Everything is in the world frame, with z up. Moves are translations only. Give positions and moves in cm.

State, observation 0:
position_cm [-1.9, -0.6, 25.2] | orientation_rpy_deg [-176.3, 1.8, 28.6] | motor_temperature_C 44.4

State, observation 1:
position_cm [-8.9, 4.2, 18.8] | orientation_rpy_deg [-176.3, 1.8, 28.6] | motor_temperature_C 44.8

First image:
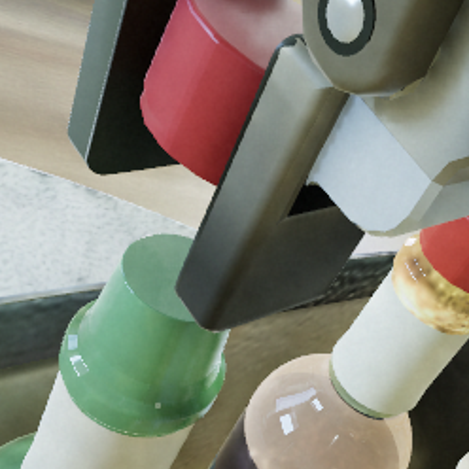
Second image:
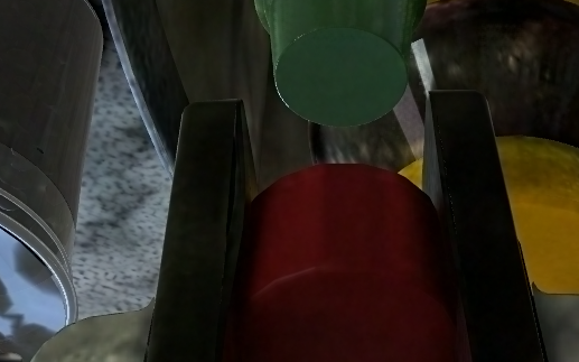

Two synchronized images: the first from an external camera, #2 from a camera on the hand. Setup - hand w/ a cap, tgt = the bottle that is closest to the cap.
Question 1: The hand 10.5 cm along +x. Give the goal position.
[1.6, 4.2, 18.8]

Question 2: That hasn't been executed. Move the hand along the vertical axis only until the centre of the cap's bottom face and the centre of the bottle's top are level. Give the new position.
[-8.9, 4.2, 16.3]

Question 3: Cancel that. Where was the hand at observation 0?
[-1.9, -0.6, 25.2]
